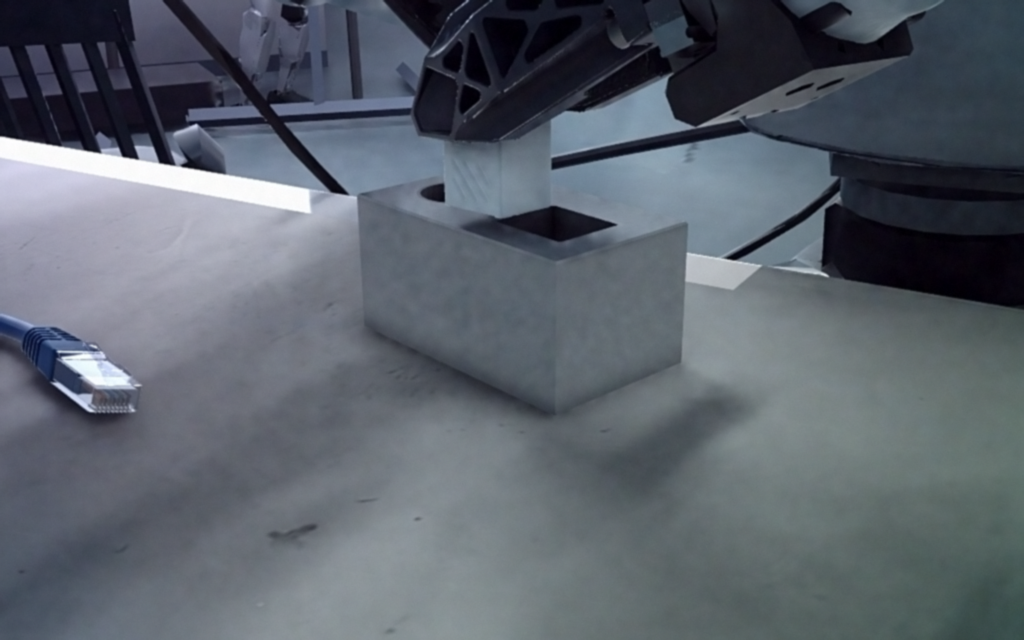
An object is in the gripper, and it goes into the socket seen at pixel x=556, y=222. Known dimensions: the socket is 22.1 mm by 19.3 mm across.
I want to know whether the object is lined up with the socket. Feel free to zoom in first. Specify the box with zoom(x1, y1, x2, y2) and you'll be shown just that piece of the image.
zoom(350, 0, 790, 440)
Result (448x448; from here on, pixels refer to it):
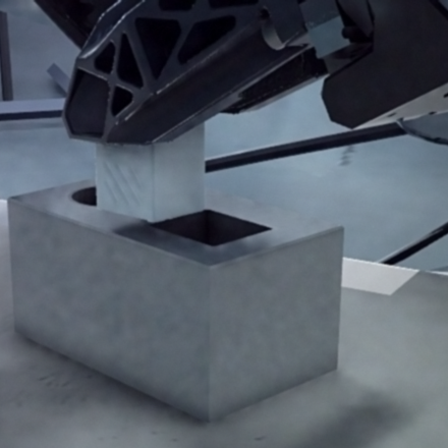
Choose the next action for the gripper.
Tilt the object's rear end 4° toward the viewer, pivoting on its bottom. Shift the object 14 mm to the right. Then push it straight in.
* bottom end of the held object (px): (150, 210)
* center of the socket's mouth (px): (210, 226)
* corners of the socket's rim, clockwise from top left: (147, 225), (207, 208), (274, 228), (213, 246)
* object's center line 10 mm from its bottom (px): (149, 167)
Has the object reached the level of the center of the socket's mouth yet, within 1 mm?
no
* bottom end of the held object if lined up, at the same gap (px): (210, 209)
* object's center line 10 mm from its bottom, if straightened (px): (150, 167)
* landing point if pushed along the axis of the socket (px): (151, 228)
